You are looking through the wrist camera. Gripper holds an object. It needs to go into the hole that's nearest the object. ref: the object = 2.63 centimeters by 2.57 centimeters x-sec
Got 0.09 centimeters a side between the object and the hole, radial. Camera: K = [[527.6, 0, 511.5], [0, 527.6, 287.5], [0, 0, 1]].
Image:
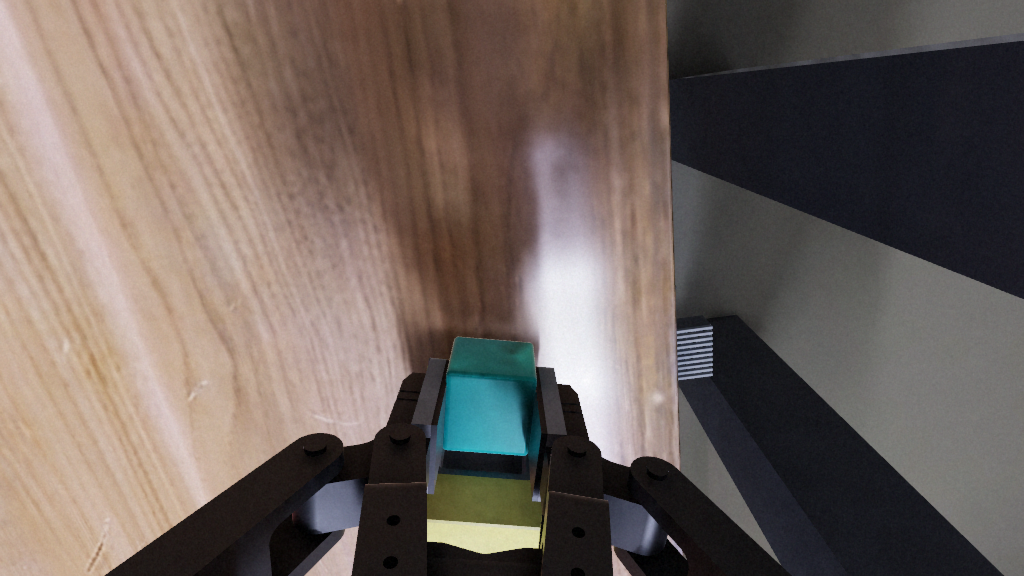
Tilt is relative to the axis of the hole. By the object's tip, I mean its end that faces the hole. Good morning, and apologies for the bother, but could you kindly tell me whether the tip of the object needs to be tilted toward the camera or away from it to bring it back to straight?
Away

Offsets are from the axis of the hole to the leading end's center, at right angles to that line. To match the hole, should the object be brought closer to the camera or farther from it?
Farther

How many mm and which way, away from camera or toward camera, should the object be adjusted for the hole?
2.8 mm away from the camera.

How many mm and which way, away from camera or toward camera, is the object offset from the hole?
2.8 mm toward the camera.
